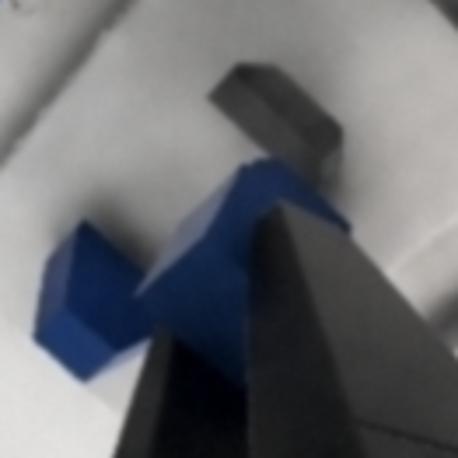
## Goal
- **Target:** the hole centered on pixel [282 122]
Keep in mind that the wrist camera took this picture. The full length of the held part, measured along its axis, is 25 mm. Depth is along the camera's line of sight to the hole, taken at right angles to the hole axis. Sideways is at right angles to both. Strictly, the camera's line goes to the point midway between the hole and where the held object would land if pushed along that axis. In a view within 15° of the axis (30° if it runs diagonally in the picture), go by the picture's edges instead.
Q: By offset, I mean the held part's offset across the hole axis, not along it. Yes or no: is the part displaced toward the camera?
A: No
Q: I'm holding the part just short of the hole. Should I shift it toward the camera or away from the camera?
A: I should shift it toward the camera.
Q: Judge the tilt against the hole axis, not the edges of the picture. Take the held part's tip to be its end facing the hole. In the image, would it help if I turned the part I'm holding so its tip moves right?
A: Yes
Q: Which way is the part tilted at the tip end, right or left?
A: Left
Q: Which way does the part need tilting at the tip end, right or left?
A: Right
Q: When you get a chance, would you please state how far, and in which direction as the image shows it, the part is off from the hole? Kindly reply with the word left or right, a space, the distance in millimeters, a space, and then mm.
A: right 6.6 mm
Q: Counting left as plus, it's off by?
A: -6.6 mm
